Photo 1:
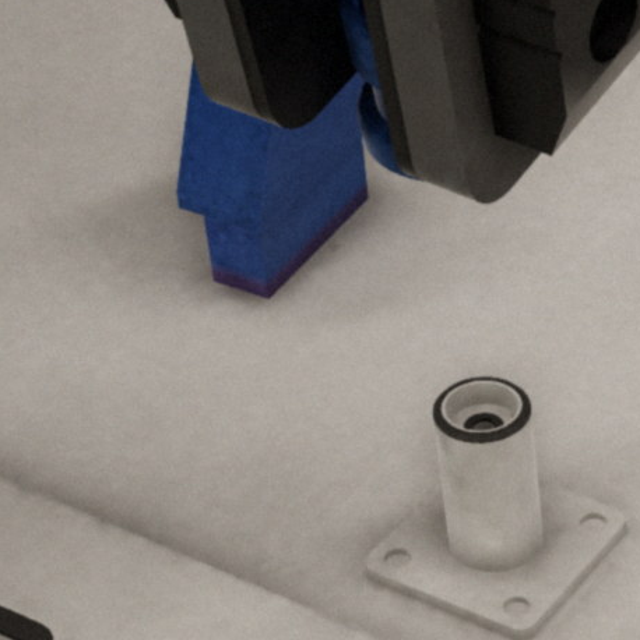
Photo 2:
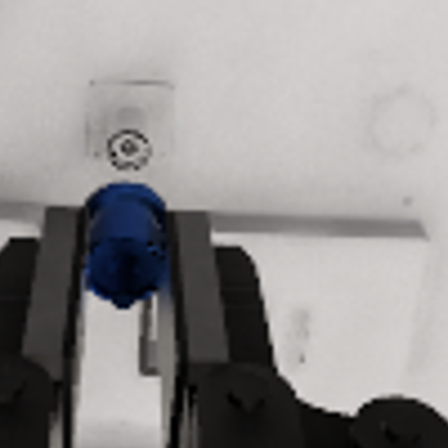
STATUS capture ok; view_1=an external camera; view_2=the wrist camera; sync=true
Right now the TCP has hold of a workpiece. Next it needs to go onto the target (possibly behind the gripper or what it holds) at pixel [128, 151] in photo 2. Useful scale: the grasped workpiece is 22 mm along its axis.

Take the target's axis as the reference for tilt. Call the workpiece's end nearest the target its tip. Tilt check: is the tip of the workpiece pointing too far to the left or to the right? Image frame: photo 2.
left

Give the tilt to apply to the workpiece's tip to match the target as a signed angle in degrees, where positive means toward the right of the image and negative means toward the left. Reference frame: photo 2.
+2°

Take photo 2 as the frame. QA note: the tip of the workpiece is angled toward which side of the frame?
Left

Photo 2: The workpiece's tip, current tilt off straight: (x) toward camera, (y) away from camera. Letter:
x

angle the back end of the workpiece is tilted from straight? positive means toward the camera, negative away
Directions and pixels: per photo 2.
-10°

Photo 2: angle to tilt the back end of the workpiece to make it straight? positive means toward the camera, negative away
+10°
